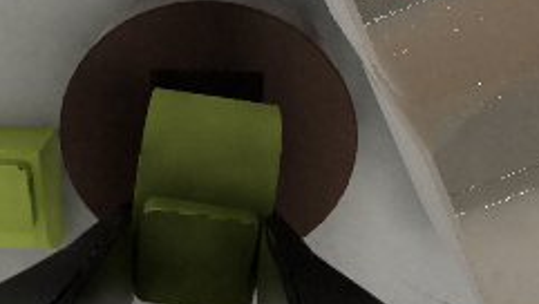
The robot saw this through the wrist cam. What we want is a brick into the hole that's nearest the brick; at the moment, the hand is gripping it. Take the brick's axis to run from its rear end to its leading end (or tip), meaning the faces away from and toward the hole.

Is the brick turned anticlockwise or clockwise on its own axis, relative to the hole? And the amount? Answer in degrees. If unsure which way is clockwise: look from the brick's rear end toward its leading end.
7° clockwise

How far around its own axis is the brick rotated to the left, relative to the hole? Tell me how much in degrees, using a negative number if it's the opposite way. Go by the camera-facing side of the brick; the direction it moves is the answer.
-7

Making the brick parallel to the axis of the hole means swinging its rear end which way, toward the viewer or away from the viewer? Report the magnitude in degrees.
1° away

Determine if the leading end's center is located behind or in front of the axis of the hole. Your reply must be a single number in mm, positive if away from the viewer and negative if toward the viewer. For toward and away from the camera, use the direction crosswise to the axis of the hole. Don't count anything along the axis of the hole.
-1

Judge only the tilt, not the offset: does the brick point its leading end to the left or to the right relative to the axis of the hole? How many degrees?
1° left

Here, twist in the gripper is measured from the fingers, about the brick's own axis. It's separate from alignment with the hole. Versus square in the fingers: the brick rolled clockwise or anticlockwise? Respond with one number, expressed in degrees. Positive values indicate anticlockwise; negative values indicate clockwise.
-8

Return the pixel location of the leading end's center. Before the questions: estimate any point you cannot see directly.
[203, 178]

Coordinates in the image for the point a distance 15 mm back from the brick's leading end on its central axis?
[200, 211]

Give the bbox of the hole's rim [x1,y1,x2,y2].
[149, 68, 264, 217]

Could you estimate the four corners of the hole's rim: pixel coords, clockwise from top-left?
[149, 68], [264, 71], [257, 217], [153, 212]

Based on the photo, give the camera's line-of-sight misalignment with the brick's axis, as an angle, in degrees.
31

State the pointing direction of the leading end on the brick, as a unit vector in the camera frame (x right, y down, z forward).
[0.05, -0.31, 0.95]

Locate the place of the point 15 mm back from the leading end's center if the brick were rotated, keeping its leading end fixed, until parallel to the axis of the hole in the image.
[200, 213]

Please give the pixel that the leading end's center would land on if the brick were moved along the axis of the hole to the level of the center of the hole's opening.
[206, 144]
